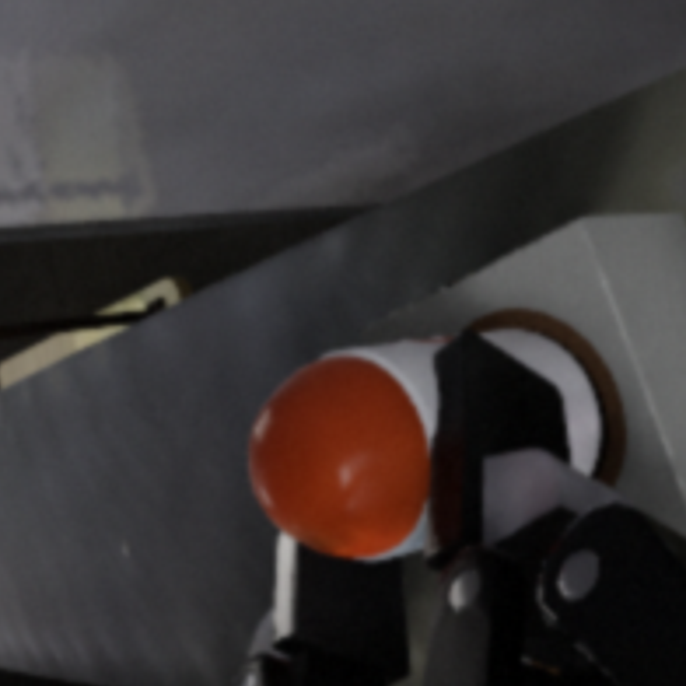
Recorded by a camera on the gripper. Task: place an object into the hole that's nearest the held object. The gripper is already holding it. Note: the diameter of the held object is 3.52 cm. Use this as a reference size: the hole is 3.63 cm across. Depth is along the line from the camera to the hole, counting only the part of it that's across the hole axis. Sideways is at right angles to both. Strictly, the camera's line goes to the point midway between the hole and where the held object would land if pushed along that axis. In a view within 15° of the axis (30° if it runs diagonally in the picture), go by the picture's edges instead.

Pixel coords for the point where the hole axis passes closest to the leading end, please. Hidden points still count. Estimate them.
(514, 426)
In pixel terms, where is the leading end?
(521, 423)
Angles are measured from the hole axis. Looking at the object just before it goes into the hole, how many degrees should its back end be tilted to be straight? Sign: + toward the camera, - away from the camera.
-3°
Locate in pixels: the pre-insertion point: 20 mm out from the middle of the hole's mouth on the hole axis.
(459, 446)
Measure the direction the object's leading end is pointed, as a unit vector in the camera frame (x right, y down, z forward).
[0.57, 0.05, 0.82]
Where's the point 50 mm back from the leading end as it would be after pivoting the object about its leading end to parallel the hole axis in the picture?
(329, 491)
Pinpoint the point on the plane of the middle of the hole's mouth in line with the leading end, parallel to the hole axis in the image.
(529, 420)
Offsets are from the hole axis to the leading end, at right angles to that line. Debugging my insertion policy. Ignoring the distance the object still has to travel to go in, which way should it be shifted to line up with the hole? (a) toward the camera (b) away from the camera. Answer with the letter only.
b
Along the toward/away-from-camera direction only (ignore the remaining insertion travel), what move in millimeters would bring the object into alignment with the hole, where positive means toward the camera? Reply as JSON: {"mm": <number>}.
{"mm": -2}
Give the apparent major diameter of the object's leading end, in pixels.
186 px
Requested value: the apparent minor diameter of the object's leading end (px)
156 px
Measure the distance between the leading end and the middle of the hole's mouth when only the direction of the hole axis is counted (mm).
3 mm
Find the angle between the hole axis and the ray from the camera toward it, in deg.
36°
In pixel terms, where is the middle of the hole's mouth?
(522, 423)
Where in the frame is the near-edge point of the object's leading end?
(598, 394)
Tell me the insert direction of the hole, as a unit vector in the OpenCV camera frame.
[0.59, -0.05, 0.81]
